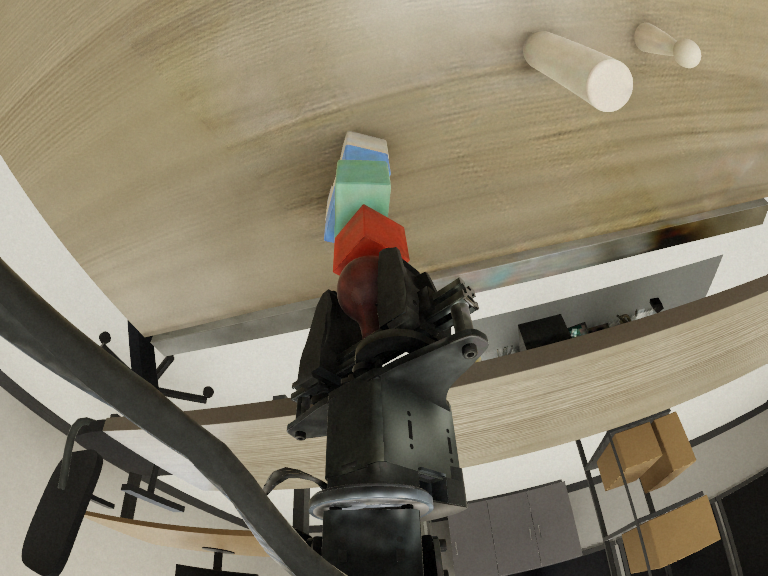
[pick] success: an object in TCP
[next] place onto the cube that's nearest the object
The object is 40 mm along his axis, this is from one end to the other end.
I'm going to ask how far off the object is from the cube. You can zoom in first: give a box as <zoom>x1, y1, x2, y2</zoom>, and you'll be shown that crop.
<zoom>290, 230, 430, 370</zoom>
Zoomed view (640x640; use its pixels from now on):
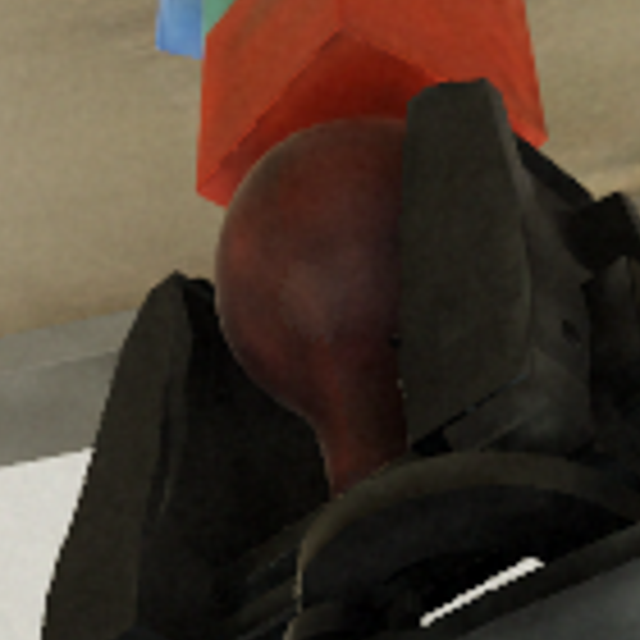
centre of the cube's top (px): [367, 169]
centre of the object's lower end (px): [365, 214]
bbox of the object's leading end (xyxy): [231, 111, 499, 307]
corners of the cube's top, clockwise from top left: [333, 22], [552, 138], [398, 297], [187, 200]
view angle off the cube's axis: 41 degrees
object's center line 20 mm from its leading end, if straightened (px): [372, 349]
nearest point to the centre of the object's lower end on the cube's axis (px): [369, 202]
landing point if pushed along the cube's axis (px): [364, 181]
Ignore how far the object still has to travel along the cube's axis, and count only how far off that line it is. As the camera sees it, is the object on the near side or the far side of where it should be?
the far side
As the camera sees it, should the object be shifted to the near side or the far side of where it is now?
the near side
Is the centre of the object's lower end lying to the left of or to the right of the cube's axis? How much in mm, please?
0 mm
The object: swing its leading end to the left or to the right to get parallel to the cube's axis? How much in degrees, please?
0 degrees
